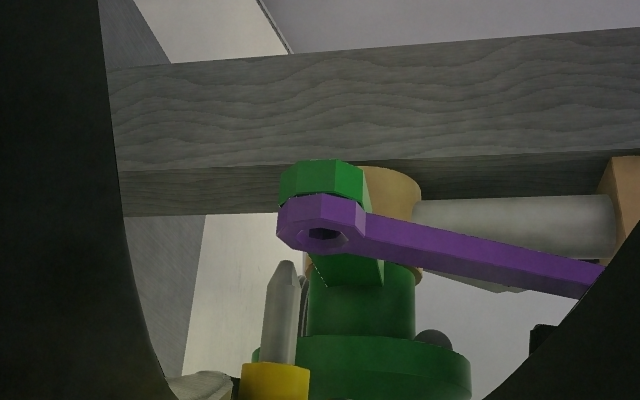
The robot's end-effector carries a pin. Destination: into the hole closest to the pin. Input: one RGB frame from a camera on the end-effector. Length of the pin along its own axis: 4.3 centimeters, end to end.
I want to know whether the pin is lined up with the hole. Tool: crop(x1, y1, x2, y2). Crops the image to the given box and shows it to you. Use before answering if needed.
crop(170, 160, 410, 400)
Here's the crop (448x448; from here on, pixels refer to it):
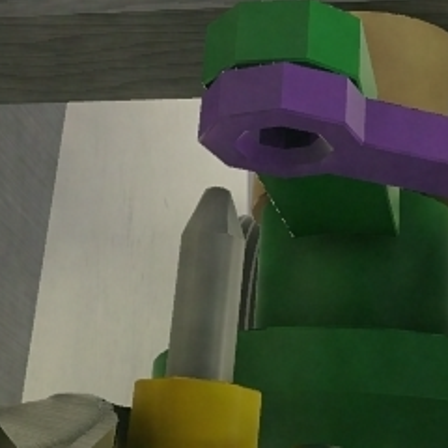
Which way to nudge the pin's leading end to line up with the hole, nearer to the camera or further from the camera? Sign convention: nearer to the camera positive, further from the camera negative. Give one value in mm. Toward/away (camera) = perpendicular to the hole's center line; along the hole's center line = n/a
1.9
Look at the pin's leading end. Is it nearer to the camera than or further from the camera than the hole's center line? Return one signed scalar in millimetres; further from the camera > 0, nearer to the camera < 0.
1.9
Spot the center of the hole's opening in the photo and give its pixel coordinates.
[283, 146]
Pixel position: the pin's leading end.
[218, 189]
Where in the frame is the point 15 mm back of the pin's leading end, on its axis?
[204, 322]
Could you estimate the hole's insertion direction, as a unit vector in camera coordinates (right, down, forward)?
[0.06, -0.90, 0.44]
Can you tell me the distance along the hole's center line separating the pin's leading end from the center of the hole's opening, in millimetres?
5.0 mm
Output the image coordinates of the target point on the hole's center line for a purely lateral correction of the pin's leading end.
[280, 188]
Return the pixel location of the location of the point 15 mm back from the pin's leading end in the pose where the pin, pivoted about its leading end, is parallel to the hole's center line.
[206, 321]
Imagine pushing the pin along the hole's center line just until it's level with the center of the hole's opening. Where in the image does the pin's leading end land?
[221, 148]
